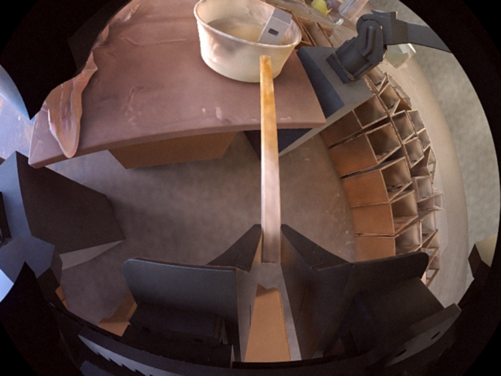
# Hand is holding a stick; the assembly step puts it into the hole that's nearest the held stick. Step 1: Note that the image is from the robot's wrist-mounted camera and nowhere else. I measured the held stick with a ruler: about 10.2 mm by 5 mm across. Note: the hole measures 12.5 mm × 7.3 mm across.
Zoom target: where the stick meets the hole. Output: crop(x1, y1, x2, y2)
crop(210, 0, 310, 100)
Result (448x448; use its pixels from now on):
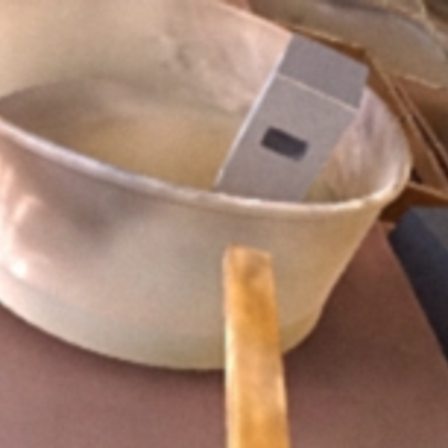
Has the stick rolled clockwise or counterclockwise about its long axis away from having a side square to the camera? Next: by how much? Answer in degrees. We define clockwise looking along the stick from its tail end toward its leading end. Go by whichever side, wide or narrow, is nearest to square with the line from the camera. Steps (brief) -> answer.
Across its leading end, its midline runs from (225, 249) to (268, 261)
Square to the camera, that would run from (224, 256) to (270, 254)
So it's rolled about 23° clockwise
=> 23 degrees clockwise
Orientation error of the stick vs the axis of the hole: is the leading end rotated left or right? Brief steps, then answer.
Leading end at (247, 255)
50 mm back along its center line: (255, 386)
If it were straight, that would be at (199, 400)
The difference has a component of 48.0 px right
At about 5.37 px/mm, that's 48.0 / 5.37 = 8.9 mm
Its tail end leans asin(8.9 / 50) = 10° that way, so its leading end points left
=> left
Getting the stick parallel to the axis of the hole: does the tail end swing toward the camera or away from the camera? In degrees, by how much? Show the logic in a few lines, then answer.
Leading end at (247, 255)
50 mm back along its center line: (255, 386)
If it were straight, that would be at (199, 400)
The difference has a component of 25.6 px toward the camera
At about 3.61 px/mm, that's 25.6 / 3.61 = 7.1 mm
Its tail end leans asin(7.1 / 50) = 8° that way, so its leading end points away from the camera
=> 8 degrees away
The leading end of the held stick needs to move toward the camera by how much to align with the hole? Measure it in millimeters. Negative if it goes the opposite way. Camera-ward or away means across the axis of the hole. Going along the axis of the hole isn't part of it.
0.0
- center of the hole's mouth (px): (285, 144)
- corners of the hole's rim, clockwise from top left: (269, 125), (312, 144), (300, 163), (258, 144)
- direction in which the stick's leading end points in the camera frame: [0.02, -0.93, 0.37]
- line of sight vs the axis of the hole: 29 degrees
